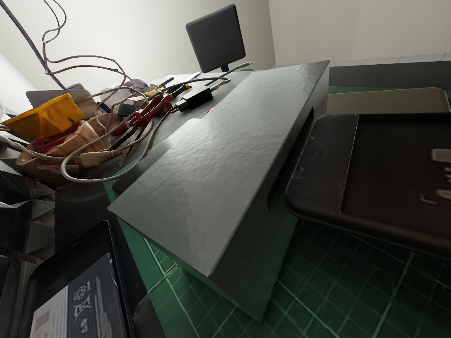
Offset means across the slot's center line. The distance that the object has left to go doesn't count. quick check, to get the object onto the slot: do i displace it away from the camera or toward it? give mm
toward the camera, 4.6 mm
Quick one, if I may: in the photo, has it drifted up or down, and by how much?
Down, 2.4 mm
